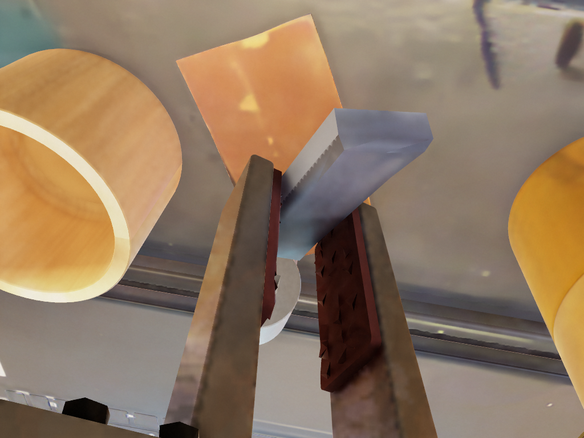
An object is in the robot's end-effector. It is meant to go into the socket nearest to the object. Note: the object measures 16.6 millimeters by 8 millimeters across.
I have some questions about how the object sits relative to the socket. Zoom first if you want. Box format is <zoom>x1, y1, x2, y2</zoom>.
<zoom>90, 70, 440, 420</zoom>
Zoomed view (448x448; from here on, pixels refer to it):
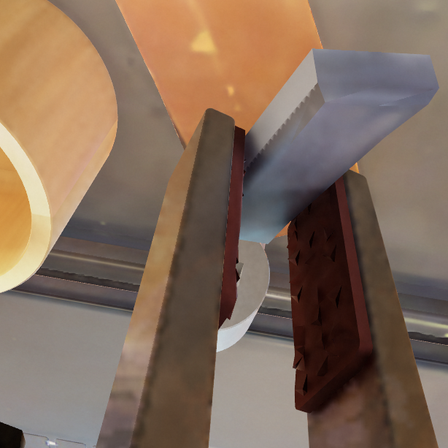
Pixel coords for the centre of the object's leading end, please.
[233, 225]
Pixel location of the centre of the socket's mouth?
[211, 270]
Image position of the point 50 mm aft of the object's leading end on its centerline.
[378, 72]
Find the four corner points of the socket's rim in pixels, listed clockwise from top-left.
[185, 249], [244, 263], [237, 293], [177, 278]
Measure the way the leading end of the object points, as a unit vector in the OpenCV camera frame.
[-0.43, 0.46, 0.77]
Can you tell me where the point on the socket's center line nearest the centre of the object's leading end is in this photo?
[225, 192]
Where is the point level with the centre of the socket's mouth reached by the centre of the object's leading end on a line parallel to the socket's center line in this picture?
[216, 295]
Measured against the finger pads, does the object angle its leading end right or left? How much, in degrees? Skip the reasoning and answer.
0°
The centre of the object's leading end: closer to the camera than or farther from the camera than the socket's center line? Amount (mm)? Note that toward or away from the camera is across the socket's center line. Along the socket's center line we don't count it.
closer, 7.0 mm
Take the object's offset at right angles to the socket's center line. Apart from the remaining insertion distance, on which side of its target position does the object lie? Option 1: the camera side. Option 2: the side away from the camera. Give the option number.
1
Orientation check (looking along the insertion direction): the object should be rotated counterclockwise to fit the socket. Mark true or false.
False
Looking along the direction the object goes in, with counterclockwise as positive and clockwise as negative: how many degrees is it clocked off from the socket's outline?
15°
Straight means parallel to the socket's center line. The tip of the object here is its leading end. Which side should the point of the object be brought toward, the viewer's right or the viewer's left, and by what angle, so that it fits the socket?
The viewer's right, 17°
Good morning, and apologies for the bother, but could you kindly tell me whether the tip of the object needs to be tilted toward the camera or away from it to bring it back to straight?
Away
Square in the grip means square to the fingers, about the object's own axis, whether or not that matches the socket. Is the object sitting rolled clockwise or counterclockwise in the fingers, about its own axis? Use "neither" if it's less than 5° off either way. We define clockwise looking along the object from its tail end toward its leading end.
counterclockwise
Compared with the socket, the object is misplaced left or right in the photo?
Right
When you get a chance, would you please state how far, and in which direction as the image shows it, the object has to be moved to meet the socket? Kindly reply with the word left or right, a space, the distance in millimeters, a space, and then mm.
left 2.9 mm
